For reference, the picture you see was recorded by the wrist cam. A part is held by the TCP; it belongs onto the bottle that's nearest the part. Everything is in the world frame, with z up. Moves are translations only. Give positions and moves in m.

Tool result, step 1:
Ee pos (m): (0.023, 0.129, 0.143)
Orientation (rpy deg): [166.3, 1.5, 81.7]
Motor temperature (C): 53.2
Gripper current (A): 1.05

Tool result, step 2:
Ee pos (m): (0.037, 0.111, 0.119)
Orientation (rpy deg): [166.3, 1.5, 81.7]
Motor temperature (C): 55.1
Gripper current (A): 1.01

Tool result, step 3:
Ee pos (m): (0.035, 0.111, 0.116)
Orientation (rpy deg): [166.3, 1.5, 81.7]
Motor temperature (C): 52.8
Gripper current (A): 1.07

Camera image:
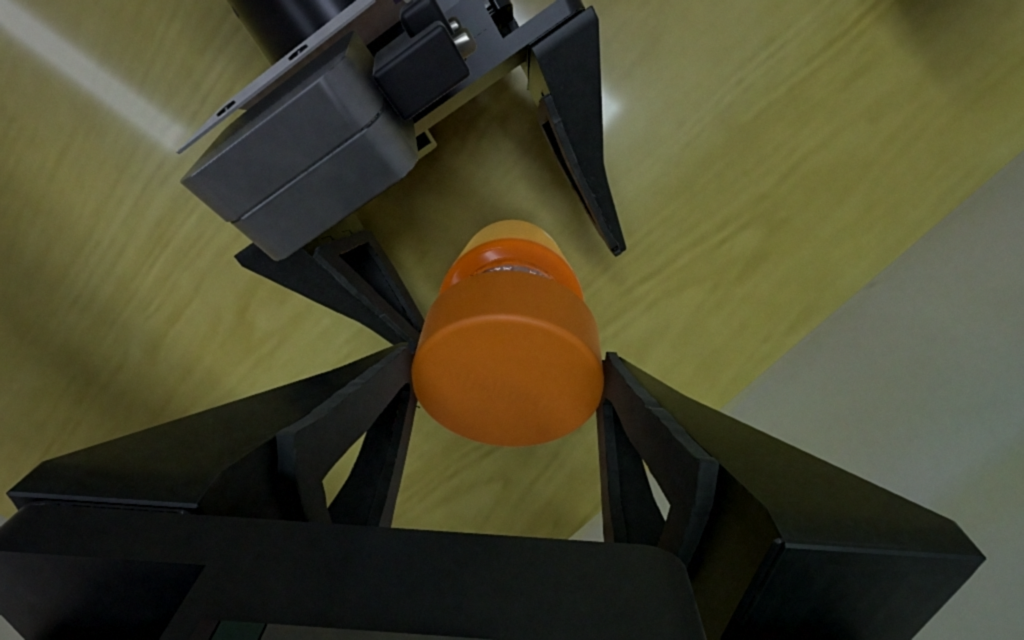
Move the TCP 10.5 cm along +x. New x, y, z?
(0.140, 0.111, 0.116)
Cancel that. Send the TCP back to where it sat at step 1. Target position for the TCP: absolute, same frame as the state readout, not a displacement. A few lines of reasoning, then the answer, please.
Now at (0.035, 0.111, 0.116)
Move by (-0.012, 0.018, 0.027)
x: 0.035 - 0.012 = 0.023
y: 0.111 + 0.018 = 0.129
z: 0.116 + 0.027 = 0.143
Answer: (0.023, 0.129, 0.143)
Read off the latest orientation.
[166.3, 1.5, 81.7]
